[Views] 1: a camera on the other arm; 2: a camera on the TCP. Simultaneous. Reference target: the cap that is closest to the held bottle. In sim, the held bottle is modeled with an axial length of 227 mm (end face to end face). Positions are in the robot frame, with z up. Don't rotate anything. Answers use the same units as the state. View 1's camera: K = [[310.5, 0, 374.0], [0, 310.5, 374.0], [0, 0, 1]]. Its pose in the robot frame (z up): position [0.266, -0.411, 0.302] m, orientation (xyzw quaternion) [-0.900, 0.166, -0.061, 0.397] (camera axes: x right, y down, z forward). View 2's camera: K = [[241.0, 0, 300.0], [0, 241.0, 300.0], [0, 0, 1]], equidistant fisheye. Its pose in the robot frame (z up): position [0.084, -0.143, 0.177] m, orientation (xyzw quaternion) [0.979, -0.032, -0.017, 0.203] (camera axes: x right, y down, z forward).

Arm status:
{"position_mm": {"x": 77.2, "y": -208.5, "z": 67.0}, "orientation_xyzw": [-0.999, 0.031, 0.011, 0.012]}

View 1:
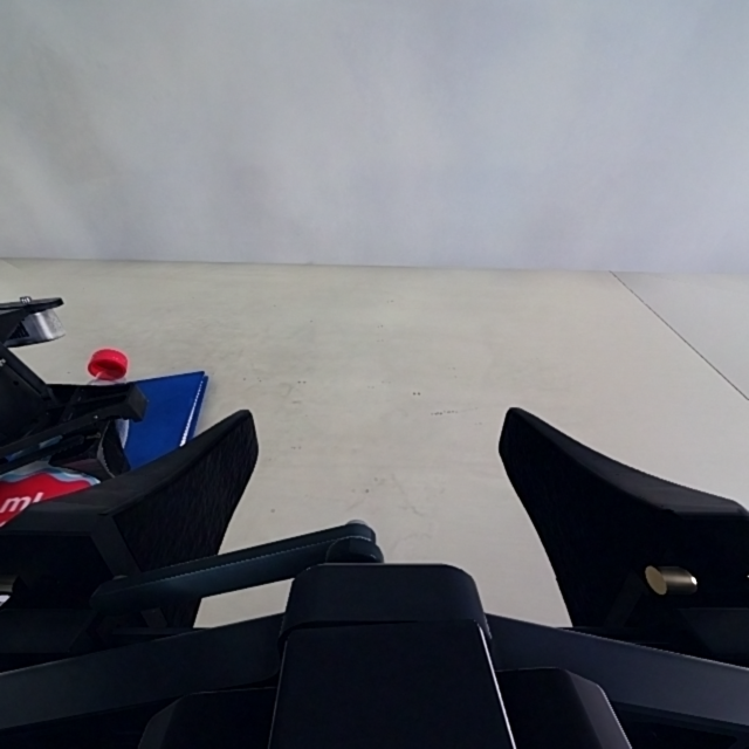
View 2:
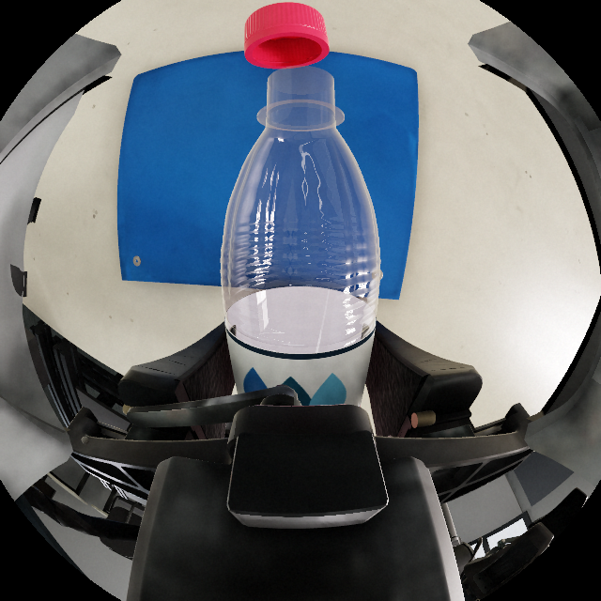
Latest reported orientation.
[-0.999, 0.031, 0.011, 0.012]
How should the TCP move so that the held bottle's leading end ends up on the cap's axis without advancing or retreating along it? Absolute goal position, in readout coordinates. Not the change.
{"x": 73.0, "y": -208.8, "z": 70.5}
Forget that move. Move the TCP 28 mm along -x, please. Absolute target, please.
{"x": 49.2, "y": -208.5, "z": 67.0}
